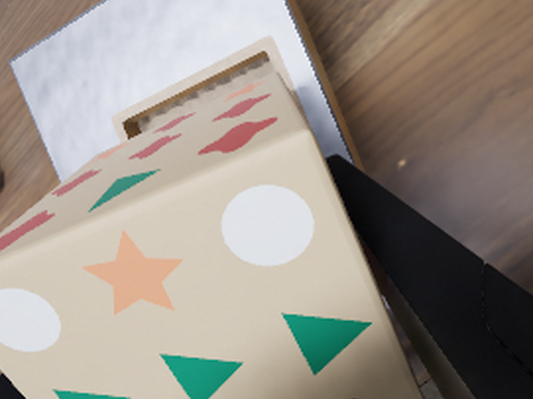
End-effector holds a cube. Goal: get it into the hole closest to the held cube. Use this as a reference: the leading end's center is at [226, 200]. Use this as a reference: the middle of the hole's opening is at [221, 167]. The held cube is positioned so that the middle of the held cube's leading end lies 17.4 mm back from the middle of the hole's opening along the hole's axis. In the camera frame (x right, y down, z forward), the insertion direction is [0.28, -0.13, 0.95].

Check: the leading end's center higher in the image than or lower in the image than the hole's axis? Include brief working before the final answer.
Leading end at [226, 200], hole at [221, 167]
Gap along the axis ≈ 17.4 mm
Pushed straight in, it lands at [241, 187]
Its miss has a component of 19.1 px down in the image
Scale that way ≈ 2.89 px/mm
Offset = 19.1 / 2.89 = 6.6 mm
Final answer: Lower

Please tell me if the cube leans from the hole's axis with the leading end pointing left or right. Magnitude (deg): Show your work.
Leading end at [226, 200]
50 mm back along its center line: [205, 338]
If it were straight, that would be at [133, 277]
The difference has a component of 64.8 px right
At about 5.7 px/mm, that's 64.8 / 5.7 = 11.4 mm
Its back end leans asin(11.4 / 50) = 13° that way, so its leading end points left
Final answer: 13 degrees left

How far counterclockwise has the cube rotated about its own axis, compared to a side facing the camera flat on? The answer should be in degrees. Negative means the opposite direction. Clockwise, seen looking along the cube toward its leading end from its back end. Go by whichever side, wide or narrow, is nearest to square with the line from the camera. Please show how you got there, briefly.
Across its leading end, its midline runs from [143, 233] to [317, 163]
Square to the camera, that would run from [130, 186] to [322, 214]
So it's rolled about 33° counterclockwise
Final answer: +33

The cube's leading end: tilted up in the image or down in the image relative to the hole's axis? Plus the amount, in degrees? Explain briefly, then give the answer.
Leading end at [226, 200]
50 mm back along its center line: [205, 338]
If it were straight, that would be at [133, 277]
The difference has a component of 58.0 px down in the image
At about 5.76 px/mm, that's 58.0 / 5.76 = 10.1 mm
Its back end leans asin(10.1 / 50) = 12° that way, so its leading end points up in the image
Final answer: 12 degrees up

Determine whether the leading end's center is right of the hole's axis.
Yes

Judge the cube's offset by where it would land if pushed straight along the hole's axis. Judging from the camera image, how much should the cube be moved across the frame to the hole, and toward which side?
7.2 mm toward the left

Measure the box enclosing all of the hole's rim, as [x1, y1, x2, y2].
[121, 49, 337, 268]

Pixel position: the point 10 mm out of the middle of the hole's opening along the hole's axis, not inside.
[211, 172]

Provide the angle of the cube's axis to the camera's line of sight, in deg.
27
